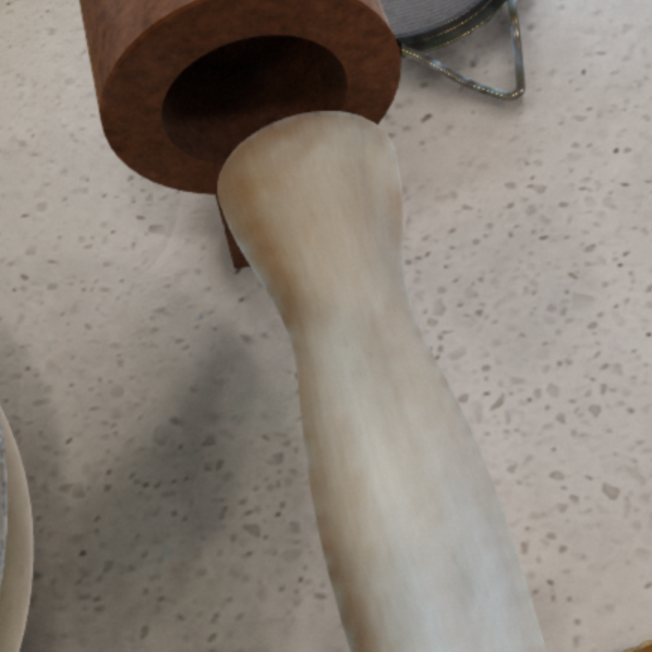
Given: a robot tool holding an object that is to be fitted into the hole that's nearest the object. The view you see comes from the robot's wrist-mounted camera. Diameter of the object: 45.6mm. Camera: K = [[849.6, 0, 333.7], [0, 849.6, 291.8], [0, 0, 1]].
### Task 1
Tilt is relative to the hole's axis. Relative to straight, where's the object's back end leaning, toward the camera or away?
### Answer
It's leaning toward the camera.
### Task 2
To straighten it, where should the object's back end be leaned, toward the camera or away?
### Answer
It should be leaned away from the camera.
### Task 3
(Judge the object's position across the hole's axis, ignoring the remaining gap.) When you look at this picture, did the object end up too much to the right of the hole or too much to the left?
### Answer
right
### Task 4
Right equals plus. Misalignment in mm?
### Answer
7.0 mm
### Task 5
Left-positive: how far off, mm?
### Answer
-7.0 mm
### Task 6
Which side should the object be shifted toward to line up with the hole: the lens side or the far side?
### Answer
the lens side
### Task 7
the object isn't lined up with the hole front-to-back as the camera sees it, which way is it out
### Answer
back, away from the camera
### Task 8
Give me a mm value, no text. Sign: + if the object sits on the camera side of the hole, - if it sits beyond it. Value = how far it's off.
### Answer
-10.9
